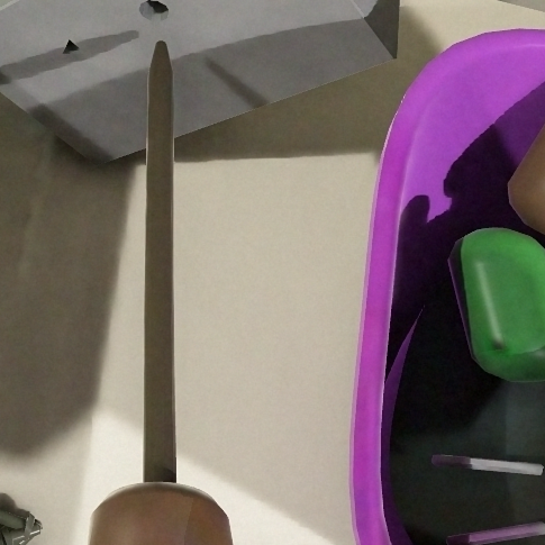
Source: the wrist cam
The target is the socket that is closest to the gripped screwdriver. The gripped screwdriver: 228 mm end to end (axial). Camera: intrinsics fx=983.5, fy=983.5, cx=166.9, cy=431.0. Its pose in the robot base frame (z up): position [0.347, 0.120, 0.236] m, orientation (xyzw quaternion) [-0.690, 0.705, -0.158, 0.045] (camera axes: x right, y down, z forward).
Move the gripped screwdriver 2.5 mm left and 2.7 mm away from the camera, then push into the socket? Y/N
No. That move goes the wrong way. Tilt the gripped screwdriver's back end 5.2 degrees left and 11.5 degrees away from the camera, pivoting on its leading end. Shift the gripped screwdriver 2.5 mm left and 2.7 mm towards the camera. Then slide it straight in.
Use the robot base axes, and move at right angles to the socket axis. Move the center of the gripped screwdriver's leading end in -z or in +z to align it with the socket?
+z
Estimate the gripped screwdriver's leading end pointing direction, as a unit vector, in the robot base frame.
[0.98, -0.08, -0.20]
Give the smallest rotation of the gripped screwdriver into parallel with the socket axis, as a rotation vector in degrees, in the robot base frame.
[-2, -12, -5]
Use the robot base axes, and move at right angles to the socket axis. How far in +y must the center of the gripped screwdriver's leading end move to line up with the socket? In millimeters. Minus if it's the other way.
2.5
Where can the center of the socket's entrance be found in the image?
(154, 11)
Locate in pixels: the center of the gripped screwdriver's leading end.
(161, 45)
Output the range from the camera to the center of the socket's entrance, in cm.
22.6 cm
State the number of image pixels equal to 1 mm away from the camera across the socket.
3.3
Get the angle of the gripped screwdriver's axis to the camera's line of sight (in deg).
40.0 degrees
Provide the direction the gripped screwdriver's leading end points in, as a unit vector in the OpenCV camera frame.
[0.00, -0.88, 0.48]
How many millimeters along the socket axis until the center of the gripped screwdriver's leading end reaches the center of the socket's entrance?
6.0 mm
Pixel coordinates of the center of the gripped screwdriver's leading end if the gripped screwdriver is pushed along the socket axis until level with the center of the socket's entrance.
(164, 21)
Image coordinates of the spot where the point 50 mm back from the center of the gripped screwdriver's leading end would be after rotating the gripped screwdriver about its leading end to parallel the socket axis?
(131, 255)
